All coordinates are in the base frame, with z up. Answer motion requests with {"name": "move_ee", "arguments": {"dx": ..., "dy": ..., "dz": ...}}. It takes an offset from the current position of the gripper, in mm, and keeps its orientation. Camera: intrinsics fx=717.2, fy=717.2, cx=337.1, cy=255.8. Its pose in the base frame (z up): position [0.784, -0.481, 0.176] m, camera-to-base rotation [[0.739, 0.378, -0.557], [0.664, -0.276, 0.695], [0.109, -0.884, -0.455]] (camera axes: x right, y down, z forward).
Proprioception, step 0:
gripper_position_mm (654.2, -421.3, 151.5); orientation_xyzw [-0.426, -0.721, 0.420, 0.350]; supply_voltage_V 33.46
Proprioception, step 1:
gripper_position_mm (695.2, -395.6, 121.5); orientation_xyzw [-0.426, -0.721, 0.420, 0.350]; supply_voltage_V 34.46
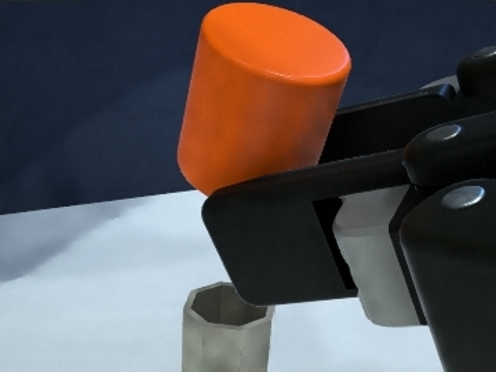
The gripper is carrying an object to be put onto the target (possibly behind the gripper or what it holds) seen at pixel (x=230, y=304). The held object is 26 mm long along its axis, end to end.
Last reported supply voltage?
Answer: 34.46 V
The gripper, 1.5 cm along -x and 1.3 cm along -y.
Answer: {"name": "move_ee", "arguments": {"dx": -15.0, "dy": -13.0, "dz": 0.0}}
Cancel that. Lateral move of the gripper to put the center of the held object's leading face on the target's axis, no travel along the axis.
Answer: {"name": "move_ee", "arguments": {"dx": -3.4, "dy": 1.4, "dz": 0.0}}
